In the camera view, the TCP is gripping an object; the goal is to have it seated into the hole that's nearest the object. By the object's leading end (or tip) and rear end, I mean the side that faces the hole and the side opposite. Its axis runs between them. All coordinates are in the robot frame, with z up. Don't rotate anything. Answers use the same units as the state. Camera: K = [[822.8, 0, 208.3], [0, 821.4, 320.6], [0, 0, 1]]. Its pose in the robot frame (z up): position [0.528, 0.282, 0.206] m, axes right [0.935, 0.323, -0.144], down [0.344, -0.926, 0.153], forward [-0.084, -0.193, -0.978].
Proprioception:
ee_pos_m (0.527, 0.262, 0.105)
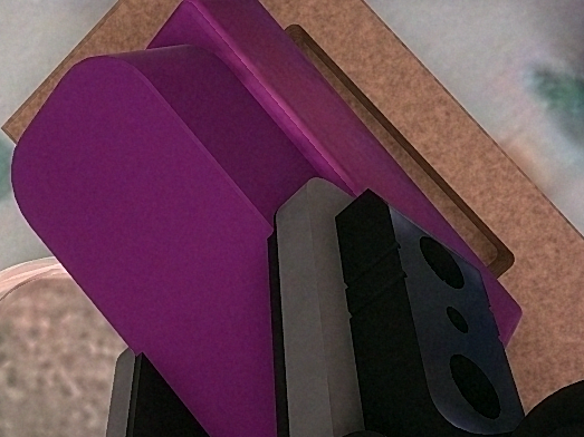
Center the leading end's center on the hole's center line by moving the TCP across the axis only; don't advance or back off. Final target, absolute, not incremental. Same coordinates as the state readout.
(0.531, 0.266, 0.105)
